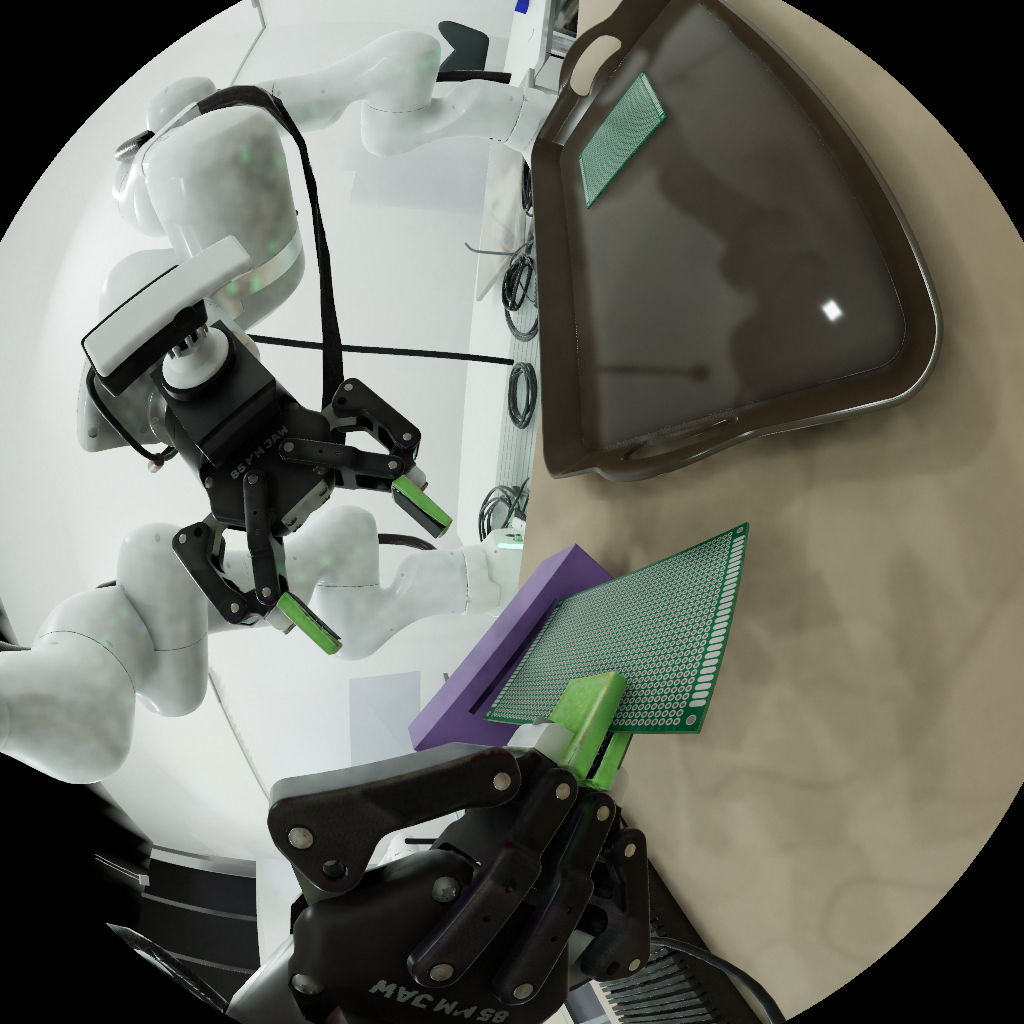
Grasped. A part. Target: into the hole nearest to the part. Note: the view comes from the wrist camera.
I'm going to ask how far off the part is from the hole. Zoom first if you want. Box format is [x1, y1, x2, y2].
[400, 390, 870, 860]
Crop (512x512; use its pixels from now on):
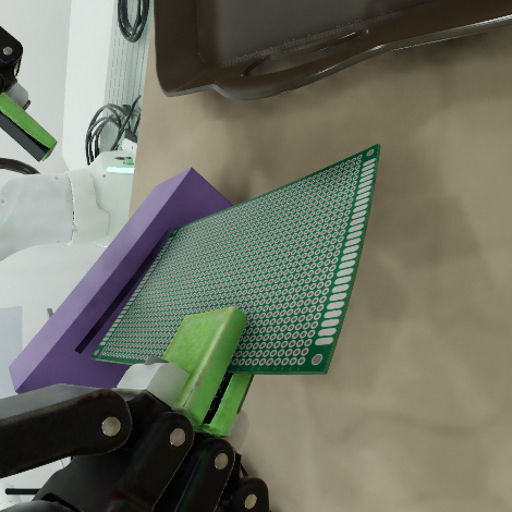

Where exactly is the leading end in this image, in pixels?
[136, 290]

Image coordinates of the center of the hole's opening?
[126, 289]

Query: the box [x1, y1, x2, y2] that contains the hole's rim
[74, 226, 174, 354]

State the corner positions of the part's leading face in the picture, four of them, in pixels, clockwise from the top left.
[173, 228], [175, 230], [92, 359], [90, 357]

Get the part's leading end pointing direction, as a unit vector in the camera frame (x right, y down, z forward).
[-0.48, 0.39, 0.79]

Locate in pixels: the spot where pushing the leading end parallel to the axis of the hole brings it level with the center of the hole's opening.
[126, 289]

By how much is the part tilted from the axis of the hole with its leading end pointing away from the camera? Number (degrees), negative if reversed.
-11

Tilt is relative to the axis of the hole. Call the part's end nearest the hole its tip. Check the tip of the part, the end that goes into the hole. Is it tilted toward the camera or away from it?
Toward the camera

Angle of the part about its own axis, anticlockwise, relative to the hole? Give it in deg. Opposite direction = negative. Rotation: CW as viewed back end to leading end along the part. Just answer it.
0

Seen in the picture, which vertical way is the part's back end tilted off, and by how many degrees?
Up, 8°

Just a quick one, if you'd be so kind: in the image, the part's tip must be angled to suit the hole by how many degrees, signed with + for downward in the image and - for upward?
-8°

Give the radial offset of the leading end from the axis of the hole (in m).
0.0001
